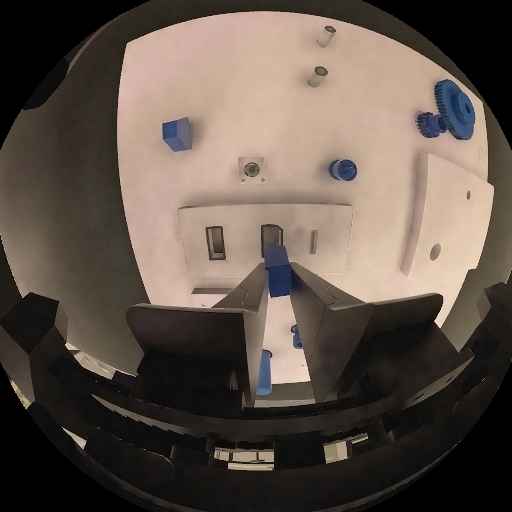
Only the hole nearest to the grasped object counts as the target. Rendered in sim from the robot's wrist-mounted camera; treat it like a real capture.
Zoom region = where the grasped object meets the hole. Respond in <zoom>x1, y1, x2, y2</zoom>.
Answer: <zoom>230, 200, 330, 300</zoom>
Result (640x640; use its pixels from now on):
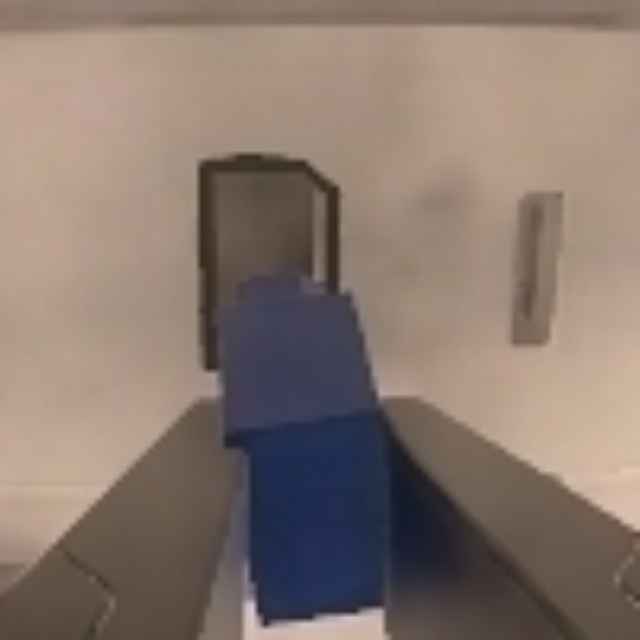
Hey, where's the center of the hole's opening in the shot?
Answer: x=269, y=266
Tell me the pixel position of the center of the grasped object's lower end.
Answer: x=290, y=348
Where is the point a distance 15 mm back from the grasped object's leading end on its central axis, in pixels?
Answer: x=305, y=441
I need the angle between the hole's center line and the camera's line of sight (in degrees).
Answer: 20.4
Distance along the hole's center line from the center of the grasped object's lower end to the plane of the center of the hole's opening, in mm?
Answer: 7.2 mm
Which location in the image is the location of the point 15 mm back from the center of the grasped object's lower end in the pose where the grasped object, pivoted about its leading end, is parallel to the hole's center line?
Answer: x=303, y=419
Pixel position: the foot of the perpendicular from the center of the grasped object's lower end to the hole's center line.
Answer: x=274, y=292
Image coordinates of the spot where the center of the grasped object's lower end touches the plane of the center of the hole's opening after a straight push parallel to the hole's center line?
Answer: x=285, y=319
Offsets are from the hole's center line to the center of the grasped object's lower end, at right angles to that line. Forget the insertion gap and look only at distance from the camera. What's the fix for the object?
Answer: Move it toward the camera.
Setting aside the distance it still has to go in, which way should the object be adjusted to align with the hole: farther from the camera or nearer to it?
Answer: Nearer
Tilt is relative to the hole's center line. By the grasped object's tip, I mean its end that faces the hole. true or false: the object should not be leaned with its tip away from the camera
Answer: false
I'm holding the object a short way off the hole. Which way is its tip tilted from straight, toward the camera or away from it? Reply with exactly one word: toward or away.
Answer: toward
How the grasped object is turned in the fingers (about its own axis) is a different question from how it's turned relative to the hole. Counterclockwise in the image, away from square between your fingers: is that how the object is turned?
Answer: Yes
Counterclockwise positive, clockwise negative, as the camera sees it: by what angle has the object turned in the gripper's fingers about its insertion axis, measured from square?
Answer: 9.0°
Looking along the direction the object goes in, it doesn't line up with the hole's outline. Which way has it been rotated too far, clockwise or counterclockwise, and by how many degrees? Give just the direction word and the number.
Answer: counterclockwise 8.5
